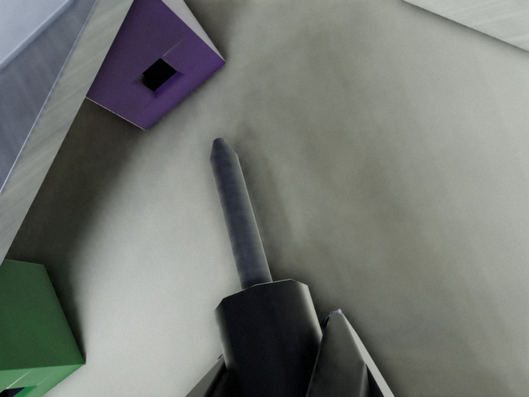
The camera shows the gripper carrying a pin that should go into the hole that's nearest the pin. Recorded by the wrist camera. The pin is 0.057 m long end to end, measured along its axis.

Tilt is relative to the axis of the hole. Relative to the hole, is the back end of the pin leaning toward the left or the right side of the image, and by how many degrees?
Toward the left side, 15 degrees

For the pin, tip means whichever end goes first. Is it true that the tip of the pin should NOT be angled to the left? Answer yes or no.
no

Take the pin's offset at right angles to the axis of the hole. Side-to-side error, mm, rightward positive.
3.5 mm

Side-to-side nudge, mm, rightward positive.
-3.5 mm

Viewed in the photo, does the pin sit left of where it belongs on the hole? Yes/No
No
